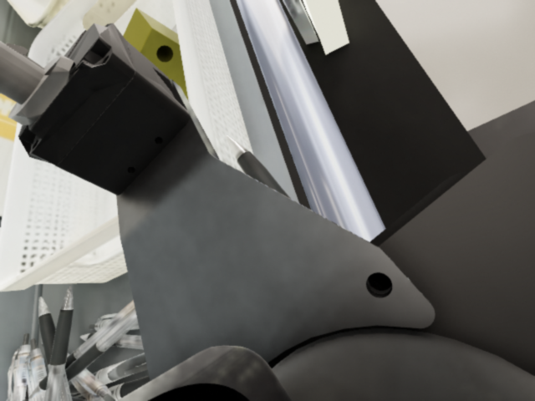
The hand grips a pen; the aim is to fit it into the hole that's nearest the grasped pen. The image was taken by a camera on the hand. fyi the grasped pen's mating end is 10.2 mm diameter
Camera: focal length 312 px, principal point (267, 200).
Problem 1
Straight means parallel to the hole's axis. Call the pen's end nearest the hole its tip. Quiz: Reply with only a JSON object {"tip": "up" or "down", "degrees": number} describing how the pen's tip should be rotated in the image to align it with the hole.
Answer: {"tip": "down", "degrees": 12}
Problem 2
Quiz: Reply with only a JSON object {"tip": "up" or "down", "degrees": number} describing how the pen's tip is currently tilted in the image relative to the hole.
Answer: {"tip": "up", "degrees": 12}
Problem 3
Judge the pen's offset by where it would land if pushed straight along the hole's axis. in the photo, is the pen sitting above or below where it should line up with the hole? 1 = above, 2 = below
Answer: 1
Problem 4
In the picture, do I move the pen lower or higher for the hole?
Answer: Move it lower in the picture.
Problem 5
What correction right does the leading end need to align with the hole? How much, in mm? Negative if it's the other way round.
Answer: 0.9
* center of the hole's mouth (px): (164, 53)
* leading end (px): (226, 136)
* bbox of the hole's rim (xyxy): [156, 45, 173, 62]
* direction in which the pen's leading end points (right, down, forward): [-0.59, -0.74, 0.32]
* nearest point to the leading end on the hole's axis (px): (228, 139)
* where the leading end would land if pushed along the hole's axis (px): (162, 50)
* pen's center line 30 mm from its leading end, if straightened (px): (254, 172)
